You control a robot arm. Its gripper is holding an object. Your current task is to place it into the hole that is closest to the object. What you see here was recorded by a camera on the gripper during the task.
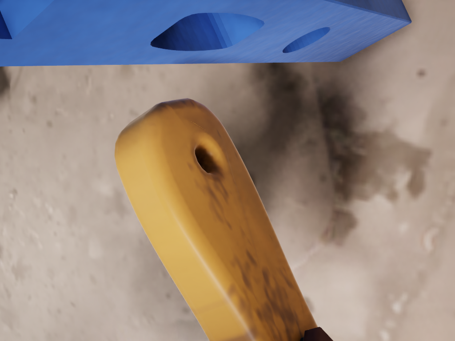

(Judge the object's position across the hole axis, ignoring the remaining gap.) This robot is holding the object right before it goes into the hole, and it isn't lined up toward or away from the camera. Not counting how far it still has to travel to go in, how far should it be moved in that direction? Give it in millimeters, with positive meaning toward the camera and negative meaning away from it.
+3 mm
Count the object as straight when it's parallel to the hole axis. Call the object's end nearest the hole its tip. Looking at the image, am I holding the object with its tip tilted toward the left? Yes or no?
Yes
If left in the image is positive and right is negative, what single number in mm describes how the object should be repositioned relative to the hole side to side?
-21 mm
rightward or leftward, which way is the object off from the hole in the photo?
leftward
